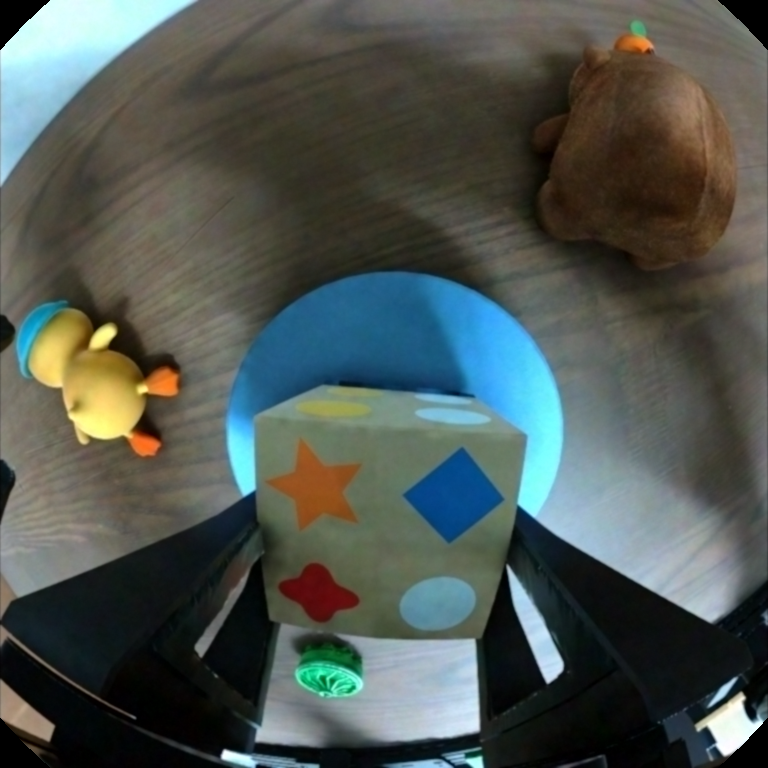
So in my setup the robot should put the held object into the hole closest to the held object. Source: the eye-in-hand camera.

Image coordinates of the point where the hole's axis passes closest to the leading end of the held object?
(391, 467)
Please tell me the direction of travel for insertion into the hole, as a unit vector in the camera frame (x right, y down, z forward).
[0.05, -0.21, 0.98]
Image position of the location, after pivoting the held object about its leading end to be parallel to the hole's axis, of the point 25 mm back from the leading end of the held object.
(388, 507)
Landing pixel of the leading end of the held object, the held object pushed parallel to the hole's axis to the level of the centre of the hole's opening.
(392, 457)
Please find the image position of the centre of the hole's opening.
(392, 458)
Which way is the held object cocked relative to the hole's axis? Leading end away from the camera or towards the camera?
Away
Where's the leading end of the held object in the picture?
(391, 465)
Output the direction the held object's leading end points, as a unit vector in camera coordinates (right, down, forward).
[0.05, -0.11, 0.99]
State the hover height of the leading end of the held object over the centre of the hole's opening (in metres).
0.0071
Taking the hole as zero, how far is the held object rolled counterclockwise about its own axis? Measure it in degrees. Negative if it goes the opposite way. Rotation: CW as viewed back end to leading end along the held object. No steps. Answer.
+1
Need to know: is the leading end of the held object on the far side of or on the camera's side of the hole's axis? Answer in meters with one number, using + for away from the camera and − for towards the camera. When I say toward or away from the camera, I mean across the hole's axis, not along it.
-0.0006
